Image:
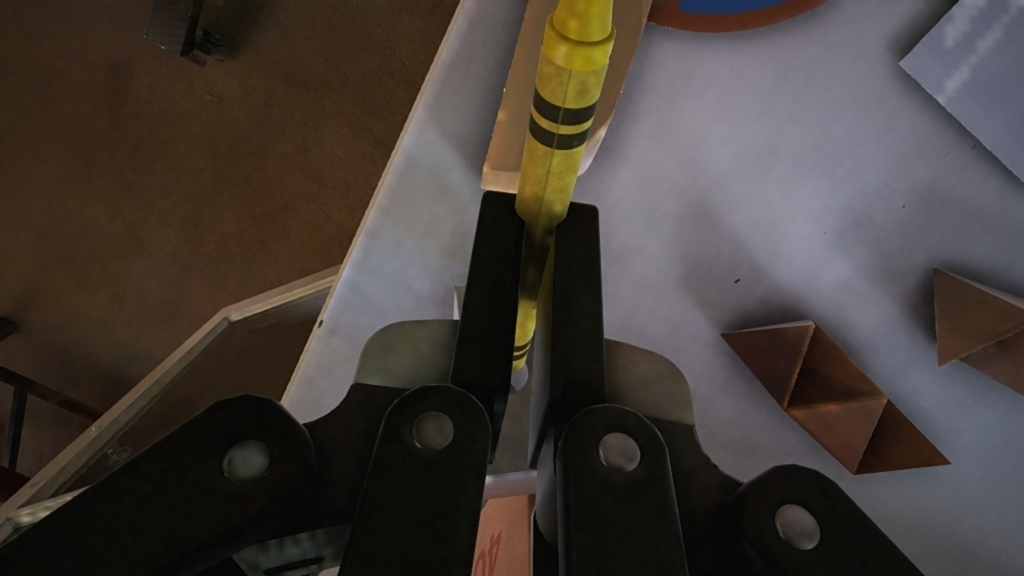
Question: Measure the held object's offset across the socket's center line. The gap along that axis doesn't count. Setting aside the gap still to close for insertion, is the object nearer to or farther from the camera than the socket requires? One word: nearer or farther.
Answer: farther
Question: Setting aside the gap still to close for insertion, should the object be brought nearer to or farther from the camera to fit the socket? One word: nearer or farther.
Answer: nearer
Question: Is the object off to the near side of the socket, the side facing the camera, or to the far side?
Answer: far
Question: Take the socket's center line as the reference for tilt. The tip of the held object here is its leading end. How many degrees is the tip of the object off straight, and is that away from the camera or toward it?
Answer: 4°, toward the camera
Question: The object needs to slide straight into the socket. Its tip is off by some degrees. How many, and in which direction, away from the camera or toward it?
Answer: 4 degrees, toward the camera.
